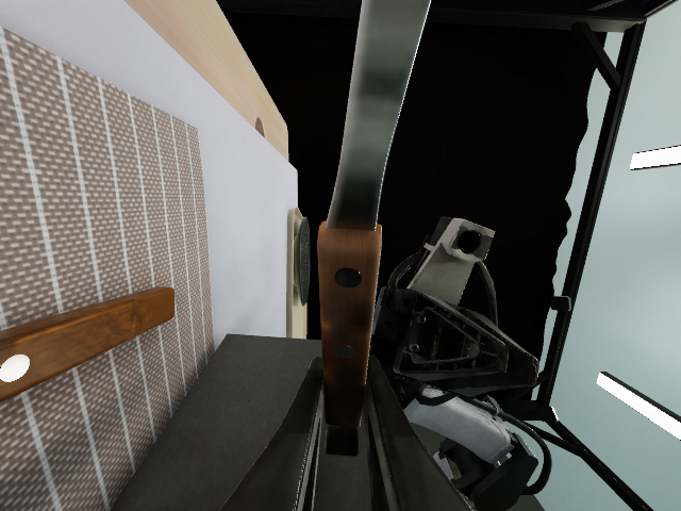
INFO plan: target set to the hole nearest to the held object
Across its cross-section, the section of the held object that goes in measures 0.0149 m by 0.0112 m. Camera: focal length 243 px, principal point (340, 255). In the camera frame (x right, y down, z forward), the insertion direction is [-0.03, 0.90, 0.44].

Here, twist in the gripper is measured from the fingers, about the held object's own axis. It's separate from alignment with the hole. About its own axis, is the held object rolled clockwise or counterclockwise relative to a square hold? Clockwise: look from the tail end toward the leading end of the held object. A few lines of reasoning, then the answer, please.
Across its leading end, its midline runs from (327, 412) to (359, 416)
Square in the fingers, that would run from (327, 413) to (359, 414)
So it's rolled about 5° clockwise
So: clockwise
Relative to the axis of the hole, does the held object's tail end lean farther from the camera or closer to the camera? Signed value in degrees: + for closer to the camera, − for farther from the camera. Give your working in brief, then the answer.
If it were straight, the held object would be seen about 31° from end-on
It's seen about 19° from end-on
Its tail end leans 31 - 19 = 12° closer to the camera, so its leading end points farther from the camera
So: 12
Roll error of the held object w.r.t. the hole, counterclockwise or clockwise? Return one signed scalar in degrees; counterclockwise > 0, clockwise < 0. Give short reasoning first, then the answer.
Across its leading end, its midline runs from (327, 412) to (359, 416)
Matched to the hole, that would run from (327, 412) to (359, 415)
So it's rolled about 2° clockwise
So: -2
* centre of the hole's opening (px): (341, 440)
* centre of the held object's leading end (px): (343, 414)
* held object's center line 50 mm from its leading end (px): (347, 353)
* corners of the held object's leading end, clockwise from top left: (329, 399), (359, 403), (358, 430), (325, 425)
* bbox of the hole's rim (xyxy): [323, 425, 358, 456]
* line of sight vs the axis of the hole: 27 degrees
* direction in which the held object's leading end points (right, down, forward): [-0.02, 0.78, 0.62]
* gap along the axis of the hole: 18.9 mm
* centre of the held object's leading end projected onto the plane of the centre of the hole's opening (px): (342, 438)
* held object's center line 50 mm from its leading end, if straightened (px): (348, 326)
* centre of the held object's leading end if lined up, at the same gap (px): (343, 415)
